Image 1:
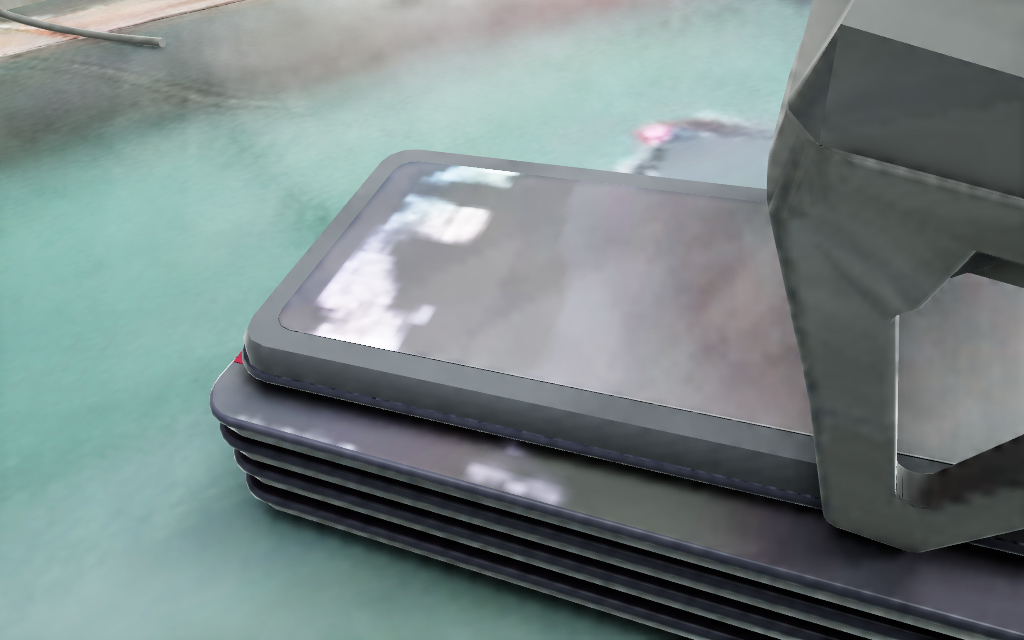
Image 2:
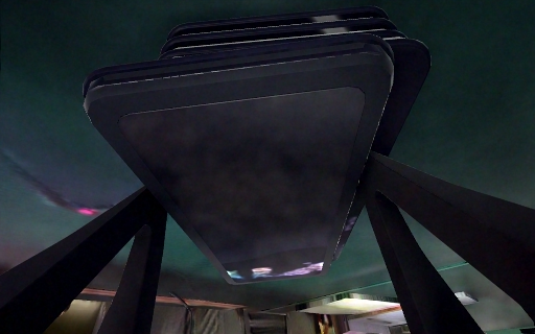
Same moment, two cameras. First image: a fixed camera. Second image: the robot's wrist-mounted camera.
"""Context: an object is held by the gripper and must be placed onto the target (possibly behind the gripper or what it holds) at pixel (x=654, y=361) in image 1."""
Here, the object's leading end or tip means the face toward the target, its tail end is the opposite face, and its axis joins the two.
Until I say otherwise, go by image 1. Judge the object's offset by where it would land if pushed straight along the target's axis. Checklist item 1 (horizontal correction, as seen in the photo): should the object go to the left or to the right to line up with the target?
Left
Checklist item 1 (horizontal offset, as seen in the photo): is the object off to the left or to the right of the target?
Right
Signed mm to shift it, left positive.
5.8 mm
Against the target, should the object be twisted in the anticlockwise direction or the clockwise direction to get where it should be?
clockwise
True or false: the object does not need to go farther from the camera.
True
